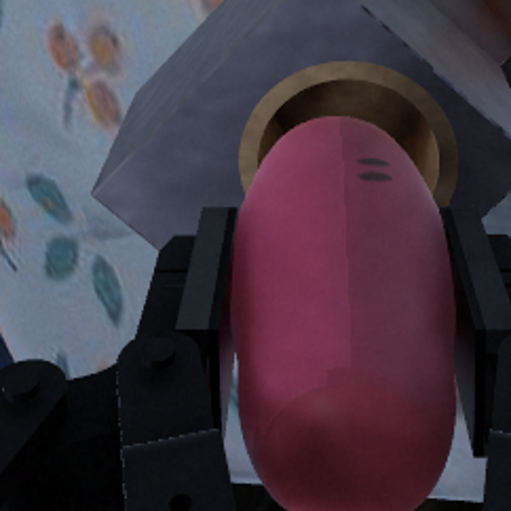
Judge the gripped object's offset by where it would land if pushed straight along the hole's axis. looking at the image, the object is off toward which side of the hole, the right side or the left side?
the left side

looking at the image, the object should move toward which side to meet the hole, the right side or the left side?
the right side

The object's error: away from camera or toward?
Toward the camera.
